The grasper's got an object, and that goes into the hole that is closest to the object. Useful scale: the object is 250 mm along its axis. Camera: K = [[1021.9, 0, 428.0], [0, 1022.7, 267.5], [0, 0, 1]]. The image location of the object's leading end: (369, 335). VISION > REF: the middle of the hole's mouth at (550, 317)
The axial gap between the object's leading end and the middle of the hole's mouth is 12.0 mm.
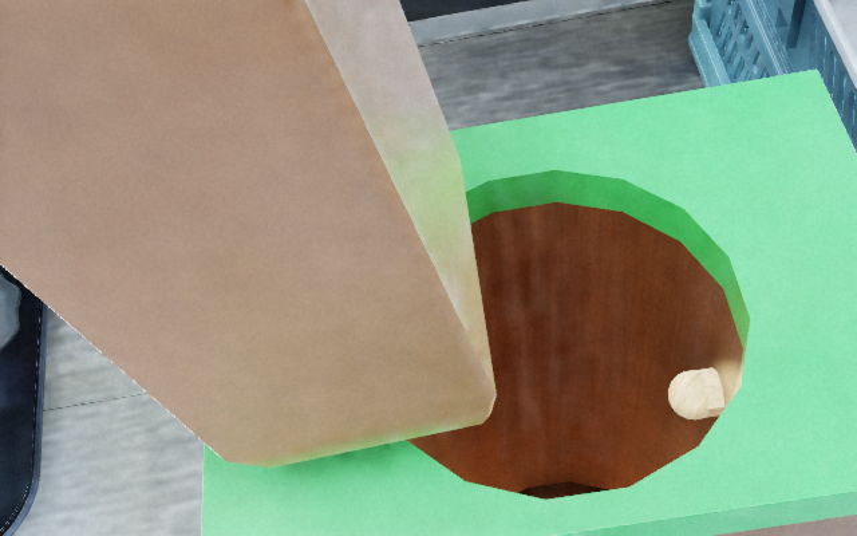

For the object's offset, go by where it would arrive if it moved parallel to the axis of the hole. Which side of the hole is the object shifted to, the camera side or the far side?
The camera side, 4.1 mm.
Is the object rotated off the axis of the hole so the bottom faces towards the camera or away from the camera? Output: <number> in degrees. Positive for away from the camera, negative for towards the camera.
1.2
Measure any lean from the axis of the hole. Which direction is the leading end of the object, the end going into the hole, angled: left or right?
right
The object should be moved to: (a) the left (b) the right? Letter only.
b
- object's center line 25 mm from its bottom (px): (315, 253)
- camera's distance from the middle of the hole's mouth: 18.0 cm
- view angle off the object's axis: 34.1 deg
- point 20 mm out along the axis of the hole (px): (546, 250)
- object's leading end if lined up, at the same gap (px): (547, 279)
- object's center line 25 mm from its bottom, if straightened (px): (338, 245)
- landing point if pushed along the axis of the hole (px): (381, 371)
